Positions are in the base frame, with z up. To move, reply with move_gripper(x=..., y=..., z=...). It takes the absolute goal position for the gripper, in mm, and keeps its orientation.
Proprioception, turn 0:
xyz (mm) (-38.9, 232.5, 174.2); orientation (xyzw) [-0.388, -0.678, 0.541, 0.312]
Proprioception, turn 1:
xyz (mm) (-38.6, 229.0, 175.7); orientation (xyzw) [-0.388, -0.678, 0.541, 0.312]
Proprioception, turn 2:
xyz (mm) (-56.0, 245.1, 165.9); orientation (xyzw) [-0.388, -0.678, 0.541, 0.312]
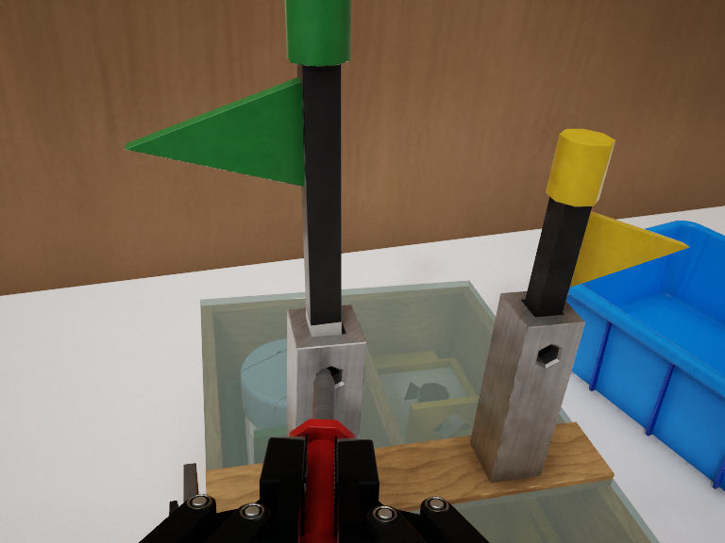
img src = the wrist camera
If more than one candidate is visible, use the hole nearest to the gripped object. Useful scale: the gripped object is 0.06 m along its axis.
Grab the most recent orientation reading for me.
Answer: [-0.388, -0.678, 0.541, 0.312]
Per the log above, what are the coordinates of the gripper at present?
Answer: (-56.0, 245.1, 165.9)
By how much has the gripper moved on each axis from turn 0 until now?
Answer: (-17.1, 12.6, -8.3)
